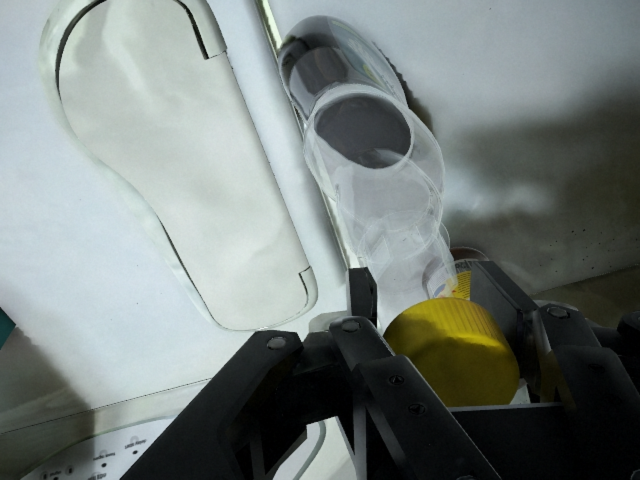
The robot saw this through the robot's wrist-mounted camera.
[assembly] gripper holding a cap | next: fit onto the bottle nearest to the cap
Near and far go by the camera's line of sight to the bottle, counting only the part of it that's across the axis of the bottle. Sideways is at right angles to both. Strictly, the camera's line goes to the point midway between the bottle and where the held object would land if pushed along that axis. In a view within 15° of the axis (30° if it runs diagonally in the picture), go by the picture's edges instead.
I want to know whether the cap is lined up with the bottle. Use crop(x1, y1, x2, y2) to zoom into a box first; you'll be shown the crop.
crop(280, 190, 570, 480)
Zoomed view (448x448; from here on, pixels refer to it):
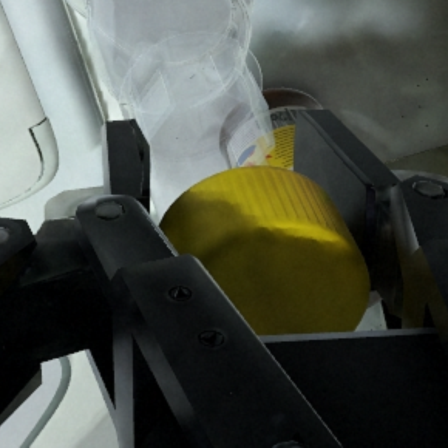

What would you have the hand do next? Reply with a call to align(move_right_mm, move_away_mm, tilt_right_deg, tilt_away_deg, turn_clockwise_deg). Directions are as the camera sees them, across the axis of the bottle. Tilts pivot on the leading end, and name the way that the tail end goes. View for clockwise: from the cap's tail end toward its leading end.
align(-0.1, -1.6, 0, 9, 0)
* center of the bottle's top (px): [209, 144]
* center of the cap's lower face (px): [246, 242]
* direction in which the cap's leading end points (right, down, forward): [-0.02, -0.45, 0.89]
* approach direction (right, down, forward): [-0.08, -0.57, 0.82]
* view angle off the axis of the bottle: 43°

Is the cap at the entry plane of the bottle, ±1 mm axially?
no
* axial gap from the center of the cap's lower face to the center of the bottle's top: 26.8 mm
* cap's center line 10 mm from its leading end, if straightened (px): [261, 285]
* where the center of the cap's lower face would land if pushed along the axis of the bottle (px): [211, 149]
